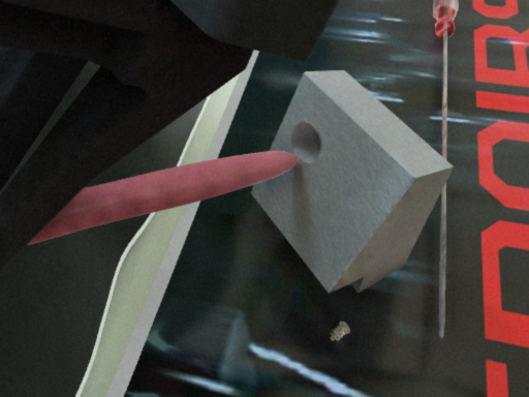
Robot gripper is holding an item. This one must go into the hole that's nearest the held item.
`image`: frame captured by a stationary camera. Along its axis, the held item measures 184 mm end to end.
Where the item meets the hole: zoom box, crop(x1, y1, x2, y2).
crop(200, 100, 340, 240)
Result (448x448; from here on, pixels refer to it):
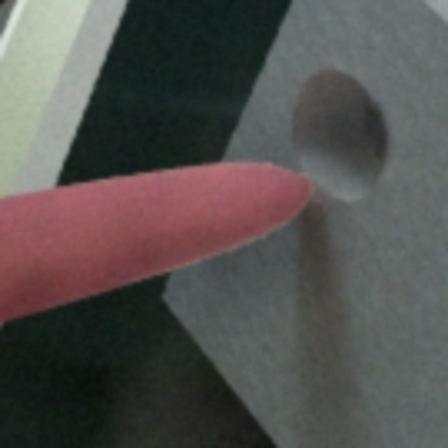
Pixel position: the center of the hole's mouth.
(337, 135)
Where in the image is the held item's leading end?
(304, 186)
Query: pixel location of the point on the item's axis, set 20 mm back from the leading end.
(157, 222)
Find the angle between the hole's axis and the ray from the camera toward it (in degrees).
46
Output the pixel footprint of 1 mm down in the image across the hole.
9.4
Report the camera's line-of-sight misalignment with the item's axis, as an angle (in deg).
50
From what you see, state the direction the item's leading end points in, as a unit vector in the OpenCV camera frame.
[0.79, -0.23, 0.57]
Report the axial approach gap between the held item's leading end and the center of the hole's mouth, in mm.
1
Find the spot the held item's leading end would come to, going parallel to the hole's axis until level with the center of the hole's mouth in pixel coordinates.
(313, 184)
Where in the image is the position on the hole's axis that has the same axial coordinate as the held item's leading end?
(328, 136)
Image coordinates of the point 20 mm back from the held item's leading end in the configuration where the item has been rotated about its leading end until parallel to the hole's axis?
(160, 214)
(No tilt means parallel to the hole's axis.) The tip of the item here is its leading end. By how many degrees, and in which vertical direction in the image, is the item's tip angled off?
2° up
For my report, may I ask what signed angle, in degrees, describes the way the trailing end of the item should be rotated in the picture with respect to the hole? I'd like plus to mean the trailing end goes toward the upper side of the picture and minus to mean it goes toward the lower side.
+2°
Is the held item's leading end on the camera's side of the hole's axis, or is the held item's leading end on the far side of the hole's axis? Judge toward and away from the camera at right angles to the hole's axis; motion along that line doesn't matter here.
Far side
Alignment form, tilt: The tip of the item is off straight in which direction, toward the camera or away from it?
The tip is off straight by 2° toward the camera.
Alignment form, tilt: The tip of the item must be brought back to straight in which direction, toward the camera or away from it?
The tip must be brought back 2° away from the camera.
